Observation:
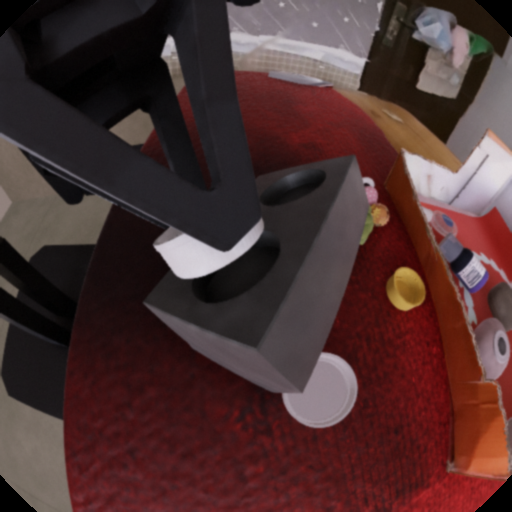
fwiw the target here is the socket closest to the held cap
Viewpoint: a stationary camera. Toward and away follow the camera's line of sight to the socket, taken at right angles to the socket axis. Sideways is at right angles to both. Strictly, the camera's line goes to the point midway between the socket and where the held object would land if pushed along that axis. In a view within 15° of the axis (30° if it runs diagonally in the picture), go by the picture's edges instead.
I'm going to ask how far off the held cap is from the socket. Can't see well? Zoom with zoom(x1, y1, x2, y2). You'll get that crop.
zoom(150, 180, 340, 370)
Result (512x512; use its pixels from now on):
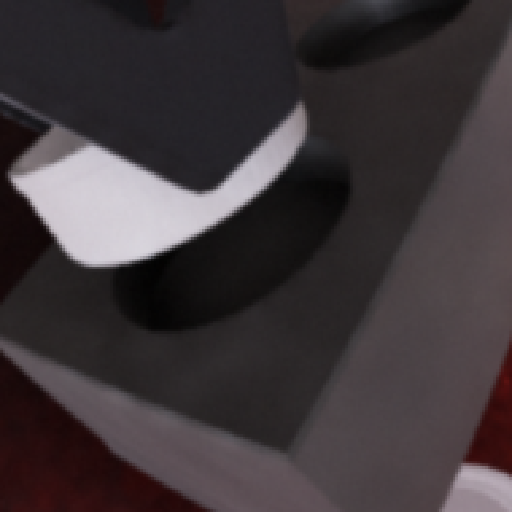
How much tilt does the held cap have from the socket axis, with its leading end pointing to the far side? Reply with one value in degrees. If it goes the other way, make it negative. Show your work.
If it were straight, the held cap would be seen about 65° from end-on
It's seen about 73° from end-on
Its back end leans 73 - 65 = 8° to the far side, so its leading end points to the near side
Answer: -8
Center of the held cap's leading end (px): [189, 187]
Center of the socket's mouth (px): [224, 222]
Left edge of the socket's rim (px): [114, 301]
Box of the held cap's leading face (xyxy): [76, 117, 311, 274]
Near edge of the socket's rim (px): [274, 290]
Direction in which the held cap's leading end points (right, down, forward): [0.43, 0.81, 0.39]
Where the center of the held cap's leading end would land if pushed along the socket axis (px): [214, 223]
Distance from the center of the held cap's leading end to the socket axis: 1.6 mm
